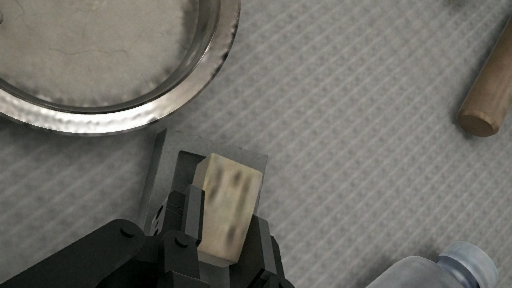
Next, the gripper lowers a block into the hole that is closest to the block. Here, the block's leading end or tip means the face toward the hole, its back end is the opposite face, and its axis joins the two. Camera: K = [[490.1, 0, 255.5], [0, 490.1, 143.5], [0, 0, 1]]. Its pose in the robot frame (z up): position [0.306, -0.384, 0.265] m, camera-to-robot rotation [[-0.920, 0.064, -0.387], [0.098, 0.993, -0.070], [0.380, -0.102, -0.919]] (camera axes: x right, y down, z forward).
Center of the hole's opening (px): [196, 200]
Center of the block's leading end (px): [211, 215]
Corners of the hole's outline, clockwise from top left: [179, 149], [231, 163], [212, 251], [157, 241]
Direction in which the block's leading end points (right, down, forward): [-0.45, 0.31, 0.84]
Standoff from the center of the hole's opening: 13 mm
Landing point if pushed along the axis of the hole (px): [203, 214]

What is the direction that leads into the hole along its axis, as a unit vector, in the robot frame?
[0.00, 0.00, -1.00]

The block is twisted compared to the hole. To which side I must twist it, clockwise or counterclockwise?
Counterclockwise

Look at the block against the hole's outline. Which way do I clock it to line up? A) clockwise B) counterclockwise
B

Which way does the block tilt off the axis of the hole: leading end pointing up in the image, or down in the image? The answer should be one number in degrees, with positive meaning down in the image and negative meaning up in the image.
13

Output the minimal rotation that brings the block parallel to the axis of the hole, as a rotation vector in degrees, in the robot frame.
[-12, 6, 0]

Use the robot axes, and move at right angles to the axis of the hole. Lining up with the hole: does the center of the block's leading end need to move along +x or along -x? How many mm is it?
3 mm +x

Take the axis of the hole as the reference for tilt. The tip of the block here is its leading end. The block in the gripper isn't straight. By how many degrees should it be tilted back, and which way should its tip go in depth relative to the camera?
4°, tip away from the camera

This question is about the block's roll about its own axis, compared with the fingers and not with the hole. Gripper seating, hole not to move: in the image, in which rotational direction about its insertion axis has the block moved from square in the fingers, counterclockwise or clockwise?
Counterclockwise

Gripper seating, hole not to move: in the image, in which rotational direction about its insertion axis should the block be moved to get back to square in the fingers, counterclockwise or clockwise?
Clockwise

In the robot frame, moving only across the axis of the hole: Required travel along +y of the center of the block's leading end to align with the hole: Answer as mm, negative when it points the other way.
-7

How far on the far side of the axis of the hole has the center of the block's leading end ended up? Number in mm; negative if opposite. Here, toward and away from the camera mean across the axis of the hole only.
4

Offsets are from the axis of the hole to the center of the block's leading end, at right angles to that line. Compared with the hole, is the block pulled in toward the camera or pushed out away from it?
Pushed out
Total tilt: 13°
